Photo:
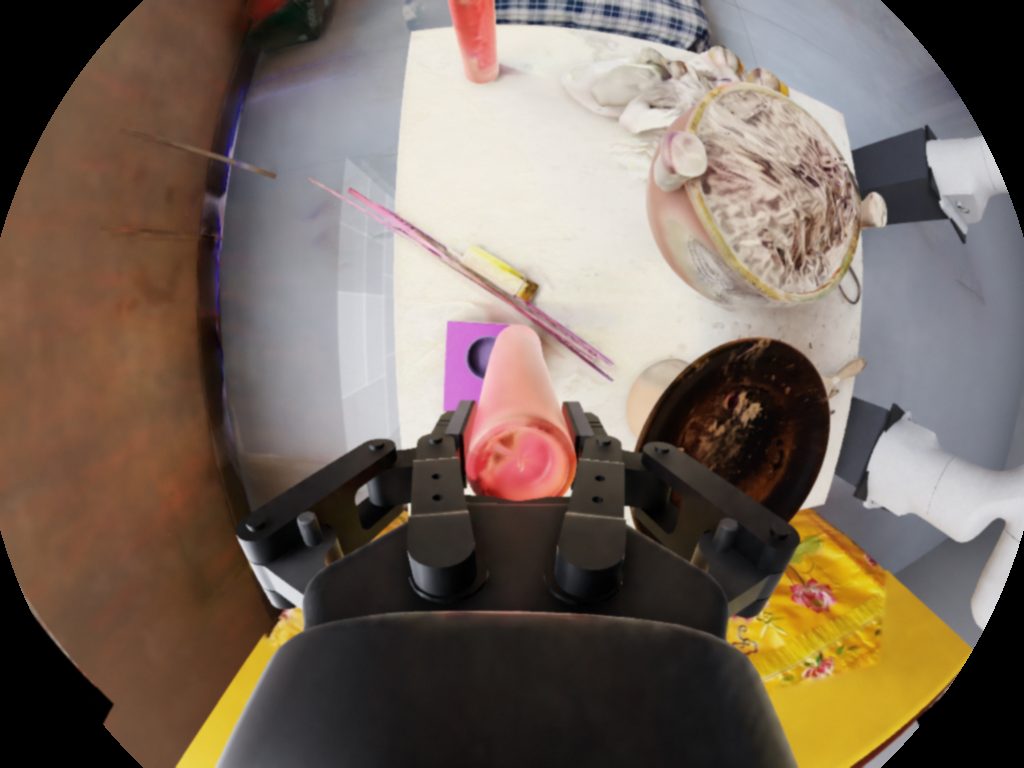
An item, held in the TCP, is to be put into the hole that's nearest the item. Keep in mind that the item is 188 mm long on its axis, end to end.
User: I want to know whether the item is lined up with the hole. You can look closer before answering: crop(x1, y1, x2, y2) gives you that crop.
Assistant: crop(430, 280, 600, 450)
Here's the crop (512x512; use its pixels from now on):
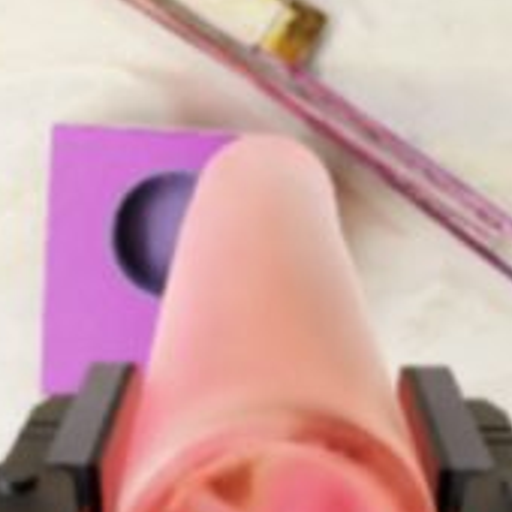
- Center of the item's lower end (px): (265, 200)
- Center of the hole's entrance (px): (176, 237)
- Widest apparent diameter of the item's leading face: 138 px
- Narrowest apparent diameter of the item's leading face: 131 px
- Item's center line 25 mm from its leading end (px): (266, 221)
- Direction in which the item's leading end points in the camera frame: [0.00, -0.30, 0.95]
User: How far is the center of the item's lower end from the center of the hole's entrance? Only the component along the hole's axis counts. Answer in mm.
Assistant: Hard to tell when looking along the axis: probably 9 to 42 mm. A side view would help.
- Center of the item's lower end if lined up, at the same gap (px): (171, 250)
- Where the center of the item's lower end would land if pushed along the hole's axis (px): (263, 191)
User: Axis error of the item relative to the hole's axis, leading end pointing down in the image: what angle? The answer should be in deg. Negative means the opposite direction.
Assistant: -5
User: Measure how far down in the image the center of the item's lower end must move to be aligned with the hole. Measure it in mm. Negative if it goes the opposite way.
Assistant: 13.4
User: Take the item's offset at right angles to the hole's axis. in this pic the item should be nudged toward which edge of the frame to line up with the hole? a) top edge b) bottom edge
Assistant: b
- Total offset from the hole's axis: 28.7 mm
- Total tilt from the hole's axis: 5°
